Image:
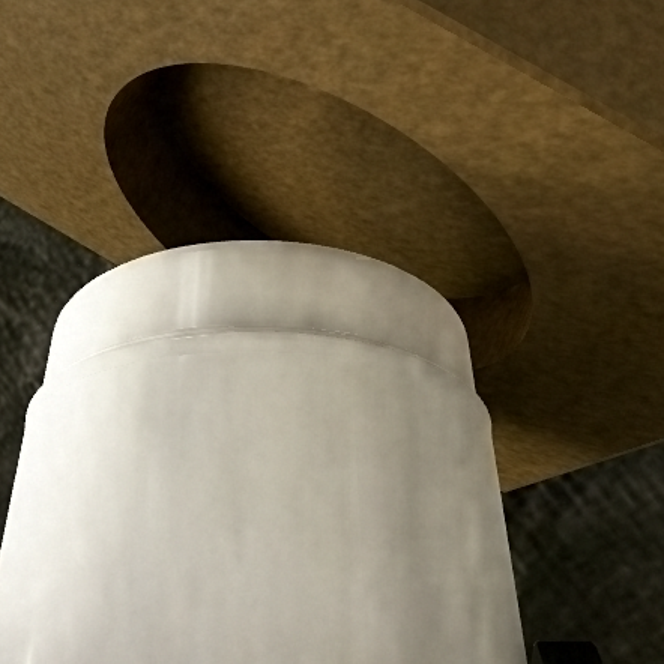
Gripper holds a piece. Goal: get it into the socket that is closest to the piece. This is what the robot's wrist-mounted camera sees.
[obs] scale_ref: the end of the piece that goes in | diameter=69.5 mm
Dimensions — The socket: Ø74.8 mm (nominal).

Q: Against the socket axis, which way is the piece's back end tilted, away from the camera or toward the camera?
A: toward
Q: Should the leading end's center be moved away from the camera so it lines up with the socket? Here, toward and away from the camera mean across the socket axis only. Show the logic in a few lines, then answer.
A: Leading end at [260, 349], socket at [301, 240]
Gap along the axis ≈ 15.3 mm
Pushed straight in, it lands at [301, 276]
Its miss has a component of 30.8 px away from the camera
Scale that way ≈ 2.75 px/mm
Offset = 30.8 / 2.75 = 11.2 mm
Final answer: no
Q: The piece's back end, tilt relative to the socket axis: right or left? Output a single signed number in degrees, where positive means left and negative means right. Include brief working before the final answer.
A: Leading end at [260, 349]
30 mm back along its center line: [256, 540]
If it were straight, that would be at [166, 519]
The difference has a component of 87.8 px right
At about 6.98 px/mm, that's 87.8 / 6.98 = 12.6 mm
Its back end leans asin(12.6 / 30) = 25° that way, so its leading end points left
Final answer: -25
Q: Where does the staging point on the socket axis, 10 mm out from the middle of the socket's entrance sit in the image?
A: [273, 289]
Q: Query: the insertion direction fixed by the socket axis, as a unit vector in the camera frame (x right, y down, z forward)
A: [0.45, -0.73, 0.51]
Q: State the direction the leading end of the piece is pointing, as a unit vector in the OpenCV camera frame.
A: [0.01, -0.79, 0.61]
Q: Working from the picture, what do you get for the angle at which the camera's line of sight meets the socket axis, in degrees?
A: 61°
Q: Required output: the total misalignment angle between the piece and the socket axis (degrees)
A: 26°
